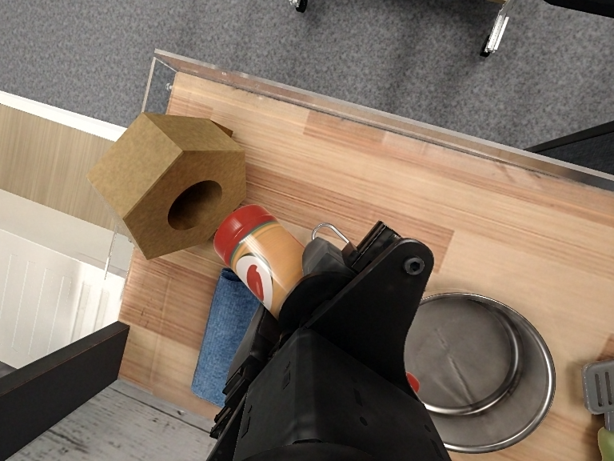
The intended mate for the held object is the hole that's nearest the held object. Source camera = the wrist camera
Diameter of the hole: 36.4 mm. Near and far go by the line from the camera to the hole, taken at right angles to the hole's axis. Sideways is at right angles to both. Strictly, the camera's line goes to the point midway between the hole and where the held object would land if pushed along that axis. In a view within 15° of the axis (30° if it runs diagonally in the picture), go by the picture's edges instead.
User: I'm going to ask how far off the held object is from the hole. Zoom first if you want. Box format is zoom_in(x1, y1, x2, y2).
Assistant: zoom_in(140, 130, 340, 330)
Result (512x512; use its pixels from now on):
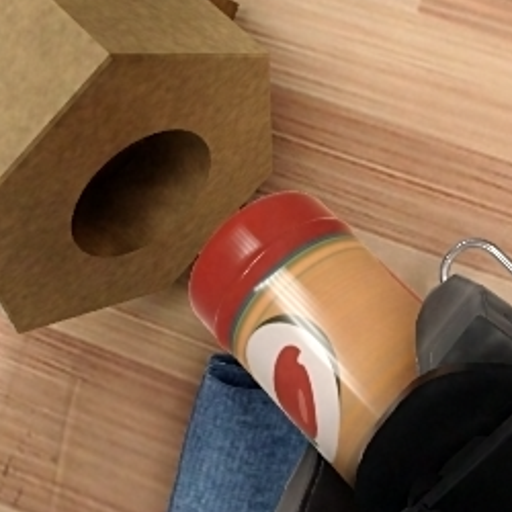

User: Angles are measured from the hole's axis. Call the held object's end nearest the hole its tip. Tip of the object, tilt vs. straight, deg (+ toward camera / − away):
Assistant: -5.2°

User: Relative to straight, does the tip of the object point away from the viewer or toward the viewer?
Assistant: away

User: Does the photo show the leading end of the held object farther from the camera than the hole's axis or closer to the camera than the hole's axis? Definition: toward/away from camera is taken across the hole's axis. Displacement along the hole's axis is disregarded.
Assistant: closer

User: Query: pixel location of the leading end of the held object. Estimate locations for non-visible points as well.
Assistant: (251, 249)

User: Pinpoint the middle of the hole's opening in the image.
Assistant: (145, 195)

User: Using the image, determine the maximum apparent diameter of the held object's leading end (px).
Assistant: 156

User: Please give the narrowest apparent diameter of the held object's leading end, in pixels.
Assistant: 81

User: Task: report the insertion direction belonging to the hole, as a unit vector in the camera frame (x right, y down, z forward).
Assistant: [-0.71, -0.64, 0.29]

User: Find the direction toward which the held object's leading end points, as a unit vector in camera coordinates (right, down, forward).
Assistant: [-0.69, -0.62, 0.38]

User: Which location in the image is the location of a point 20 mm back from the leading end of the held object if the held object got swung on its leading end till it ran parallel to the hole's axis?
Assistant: (317, 313)

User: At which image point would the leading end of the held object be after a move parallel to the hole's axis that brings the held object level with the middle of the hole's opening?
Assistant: (154, 153)

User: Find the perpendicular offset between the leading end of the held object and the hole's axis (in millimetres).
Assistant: 12
